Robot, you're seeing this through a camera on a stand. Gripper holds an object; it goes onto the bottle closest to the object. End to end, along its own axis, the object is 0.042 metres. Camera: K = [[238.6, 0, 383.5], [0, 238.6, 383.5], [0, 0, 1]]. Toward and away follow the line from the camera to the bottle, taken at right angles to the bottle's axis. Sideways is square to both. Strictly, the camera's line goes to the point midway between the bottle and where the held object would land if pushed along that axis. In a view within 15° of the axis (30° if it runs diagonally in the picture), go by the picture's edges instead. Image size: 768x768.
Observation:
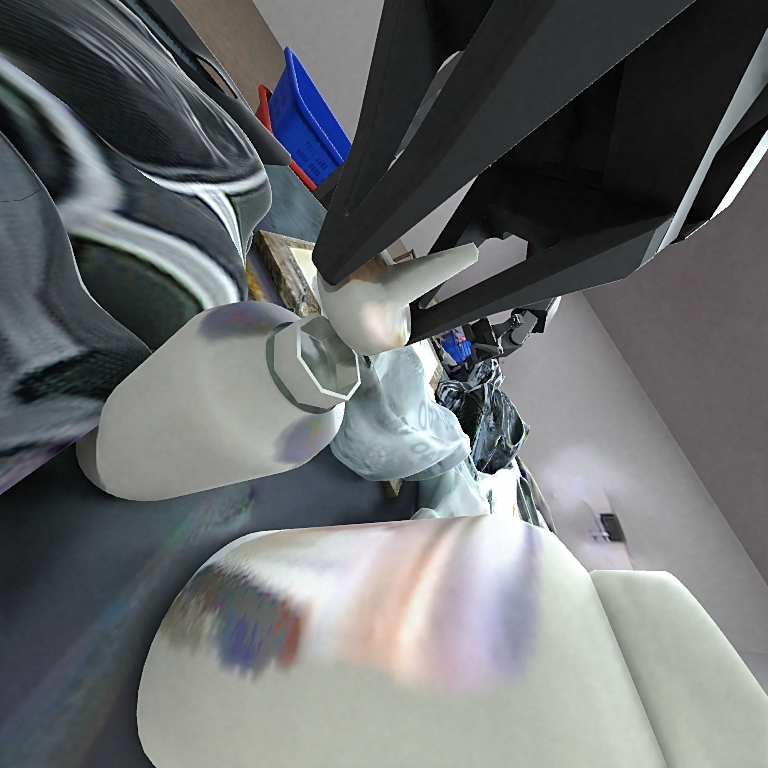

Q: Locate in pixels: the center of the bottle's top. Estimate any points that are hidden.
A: [332, 355]
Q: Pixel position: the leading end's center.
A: [355, 305]
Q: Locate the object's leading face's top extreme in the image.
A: [331, 249]
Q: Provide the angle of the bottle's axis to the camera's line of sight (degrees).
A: 55
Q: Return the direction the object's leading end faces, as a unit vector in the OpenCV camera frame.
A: [-0.85, 0.19, 0.50]
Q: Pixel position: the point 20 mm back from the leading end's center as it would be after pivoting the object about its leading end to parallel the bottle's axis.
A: [404, 275]
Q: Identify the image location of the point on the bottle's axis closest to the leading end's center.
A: [356, 343]
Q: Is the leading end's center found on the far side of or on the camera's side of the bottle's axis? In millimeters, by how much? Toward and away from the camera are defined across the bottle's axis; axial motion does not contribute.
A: 13.1 mm to the far side
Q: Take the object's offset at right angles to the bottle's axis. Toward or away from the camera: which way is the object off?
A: Away from the camera
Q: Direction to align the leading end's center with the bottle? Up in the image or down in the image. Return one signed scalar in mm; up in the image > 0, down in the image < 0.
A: -11.0
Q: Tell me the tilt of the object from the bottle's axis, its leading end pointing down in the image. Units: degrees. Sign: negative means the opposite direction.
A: -6
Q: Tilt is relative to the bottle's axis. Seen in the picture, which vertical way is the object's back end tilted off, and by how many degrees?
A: Down, 6°
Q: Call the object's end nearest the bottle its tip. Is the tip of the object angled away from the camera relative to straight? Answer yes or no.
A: yes
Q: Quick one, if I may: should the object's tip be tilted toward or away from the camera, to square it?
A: Toward
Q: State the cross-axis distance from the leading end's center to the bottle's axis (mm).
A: 17.1
